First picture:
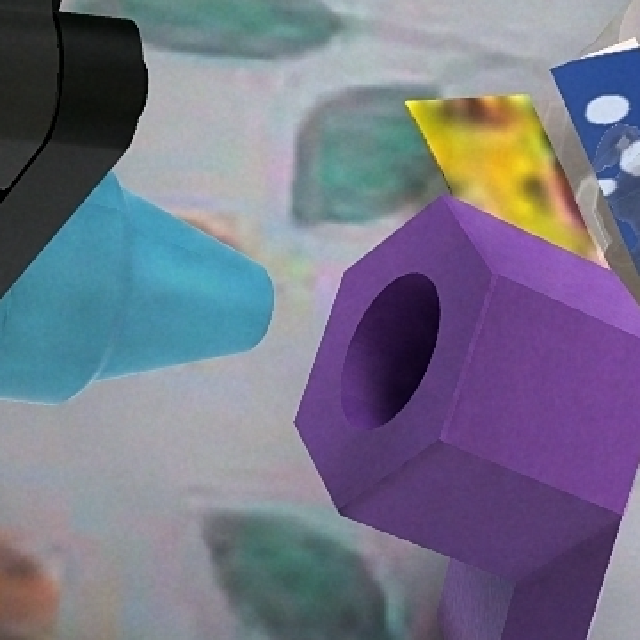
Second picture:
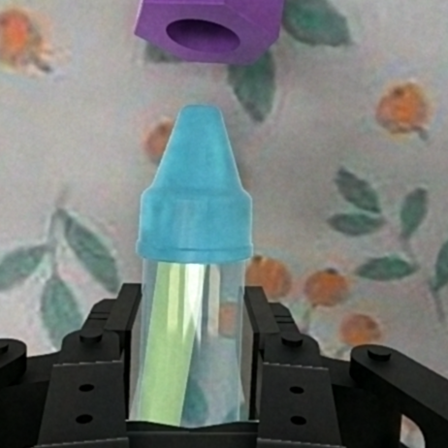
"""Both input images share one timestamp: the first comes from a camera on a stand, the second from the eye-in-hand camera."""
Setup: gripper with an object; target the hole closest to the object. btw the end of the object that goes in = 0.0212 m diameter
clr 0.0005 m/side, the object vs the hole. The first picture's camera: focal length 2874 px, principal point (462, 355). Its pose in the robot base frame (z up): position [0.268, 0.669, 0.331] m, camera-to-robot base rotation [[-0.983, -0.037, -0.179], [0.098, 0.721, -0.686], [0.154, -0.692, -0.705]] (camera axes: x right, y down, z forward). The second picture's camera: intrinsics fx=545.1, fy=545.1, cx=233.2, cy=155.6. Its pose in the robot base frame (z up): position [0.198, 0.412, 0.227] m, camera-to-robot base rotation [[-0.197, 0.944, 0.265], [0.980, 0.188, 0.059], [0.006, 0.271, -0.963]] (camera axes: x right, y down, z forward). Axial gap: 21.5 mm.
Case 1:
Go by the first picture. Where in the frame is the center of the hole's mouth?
(389, 351)

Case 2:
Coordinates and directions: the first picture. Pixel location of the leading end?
(257, 308)

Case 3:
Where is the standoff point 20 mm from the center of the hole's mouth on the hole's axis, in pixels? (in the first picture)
(264, 298)

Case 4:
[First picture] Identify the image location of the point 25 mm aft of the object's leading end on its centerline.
(75, 279)

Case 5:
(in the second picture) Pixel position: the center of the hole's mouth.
(203, 37)

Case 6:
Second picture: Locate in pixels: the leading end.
(200, 107)

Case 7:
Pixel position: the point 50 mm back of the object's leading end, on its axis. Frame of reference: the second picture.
(193, 281)

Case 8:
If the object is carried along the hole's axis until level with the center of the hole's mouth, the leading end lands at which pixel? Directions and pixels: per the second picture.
(212, 38)

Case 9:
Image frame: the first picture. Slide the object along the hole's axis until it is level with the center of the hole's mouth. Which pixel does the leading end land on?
(392, 365)

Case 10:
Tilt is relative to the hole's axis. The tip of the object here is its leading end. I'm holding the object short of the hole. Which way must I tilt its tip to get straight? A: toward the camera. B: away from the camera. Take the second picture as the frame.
B

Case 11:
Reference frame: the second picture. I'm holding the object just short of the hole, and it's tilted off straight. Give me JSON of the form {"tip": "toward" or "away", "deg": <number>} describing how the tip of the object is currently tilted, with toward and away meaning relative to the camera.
{"tip": "toward", "deg": 10}
